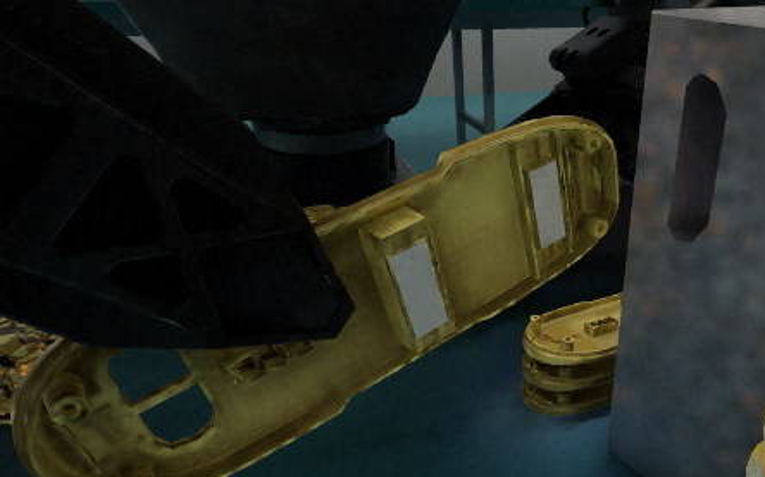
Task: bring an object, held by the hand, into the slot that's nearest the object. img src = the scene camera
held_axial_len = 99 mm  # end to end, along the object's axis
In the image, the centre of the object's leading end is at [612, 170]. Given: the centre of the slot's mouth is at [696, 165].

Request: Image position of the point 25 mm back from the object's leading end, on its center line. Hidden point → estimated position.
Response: [510, 223]
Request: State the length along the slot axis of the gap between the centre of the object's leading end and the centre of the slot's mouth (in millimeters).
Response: 25.6
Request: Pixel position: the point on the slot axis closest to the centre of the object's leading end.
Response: [611, 186]
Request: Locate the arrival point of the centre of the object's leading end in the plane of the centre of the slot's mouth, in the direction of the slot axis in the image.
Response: [697, 150]
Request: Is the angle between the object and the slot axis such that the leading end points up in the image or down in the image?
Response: up
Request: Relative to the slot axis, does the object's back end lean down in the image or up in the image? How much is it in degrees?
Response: 11° down
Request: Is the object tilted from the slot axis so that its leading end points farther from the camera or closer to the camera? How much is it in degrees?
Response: 4° closer
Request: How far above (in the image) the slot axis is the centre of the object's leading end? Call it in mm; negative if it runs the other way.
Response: 2.9
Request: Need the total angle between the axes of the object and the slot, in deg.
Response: 12
